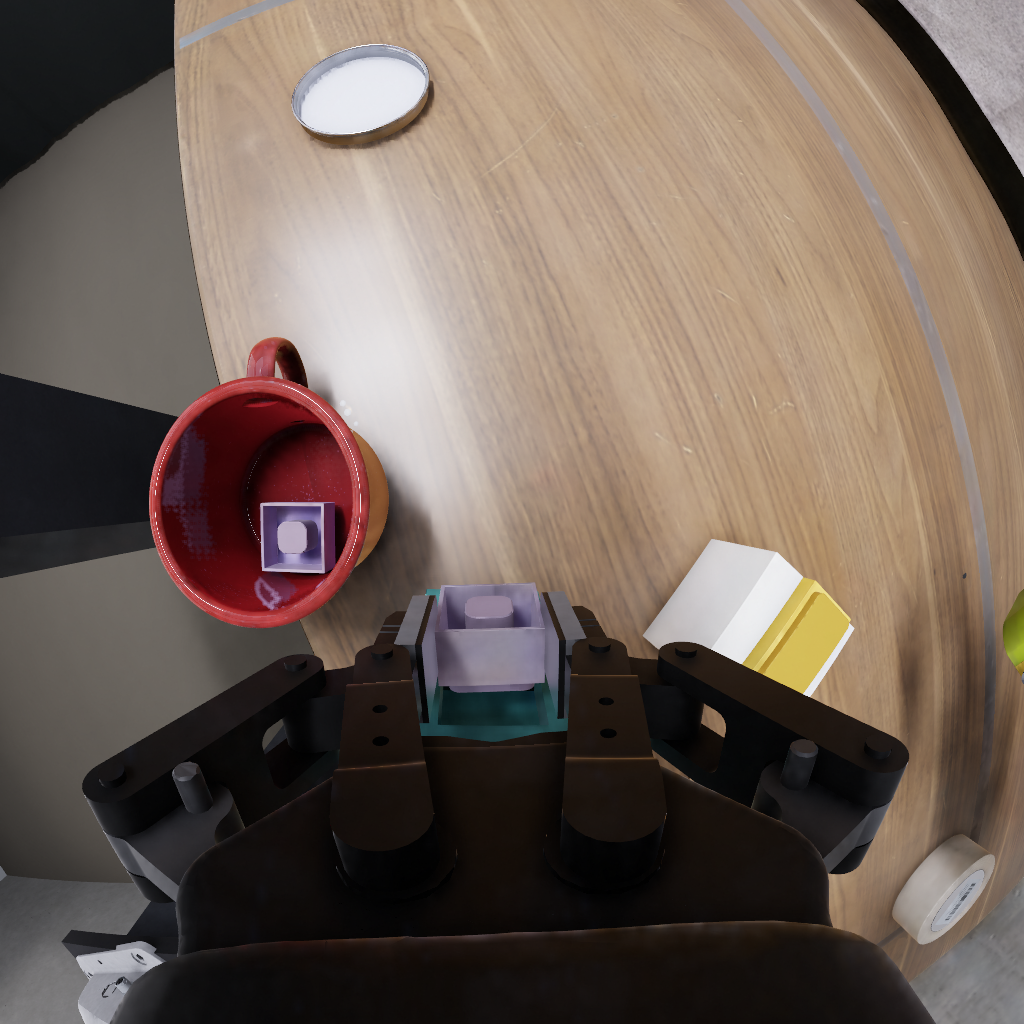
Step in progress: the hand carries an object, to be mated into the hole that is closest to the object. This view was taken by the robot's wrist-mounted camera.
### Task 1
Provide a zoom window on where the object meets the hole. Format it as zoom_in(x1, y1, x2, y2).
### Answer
zoom_in(370, 580, 560, 770)
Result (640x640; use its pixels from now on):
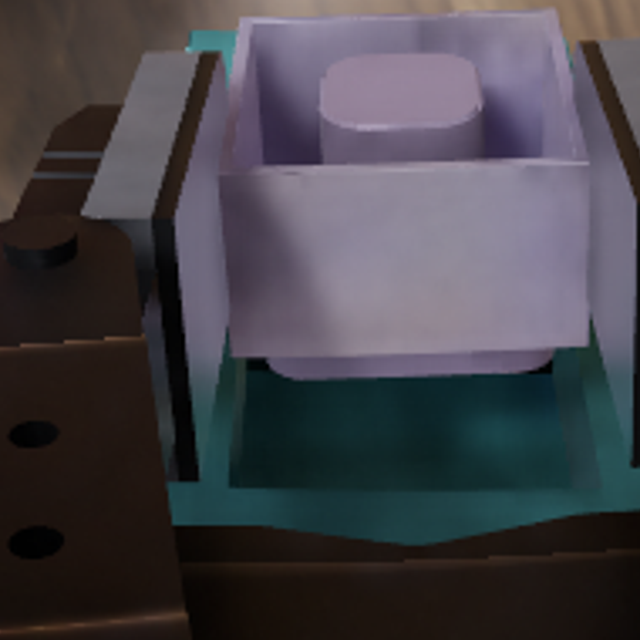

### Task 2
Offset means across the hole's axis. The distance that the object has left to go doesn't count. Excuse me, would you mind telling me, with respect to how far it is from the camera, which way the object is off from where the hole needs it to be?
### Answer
Too near the camera

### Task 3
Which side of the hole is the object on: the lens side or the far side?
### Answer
the lens side

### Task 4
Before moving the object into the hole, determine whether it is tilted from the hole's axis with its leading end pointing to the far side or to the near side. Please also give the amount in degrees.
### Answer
Near side, 2 degrees

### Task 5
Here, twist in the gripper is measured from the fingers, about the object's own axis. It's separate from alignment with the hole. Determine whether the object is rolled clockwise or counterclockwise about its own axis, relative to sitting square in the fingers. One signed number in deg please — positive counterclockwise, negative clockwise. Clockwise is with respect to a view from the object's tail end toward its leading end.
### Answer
0
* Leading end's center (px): (408, 298)
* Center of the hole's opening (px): (409, 375)
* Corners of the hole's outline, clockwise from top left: (244, 272), (561, 276), (602, 488), (227, 487)
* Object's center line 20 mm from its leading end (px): (401, 121)
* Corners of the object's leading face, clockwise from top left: (279, 231), (533, 223), (557, 372), (265, 382)
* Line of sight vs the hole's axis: 51 degrees
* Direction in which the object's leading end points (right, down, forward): [0.01, 0.96, 0.29]
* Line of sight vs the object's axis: 56 degrees
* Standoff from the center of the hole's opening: 11.9 mm
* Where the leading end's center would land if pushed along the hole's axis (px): (405, 391)
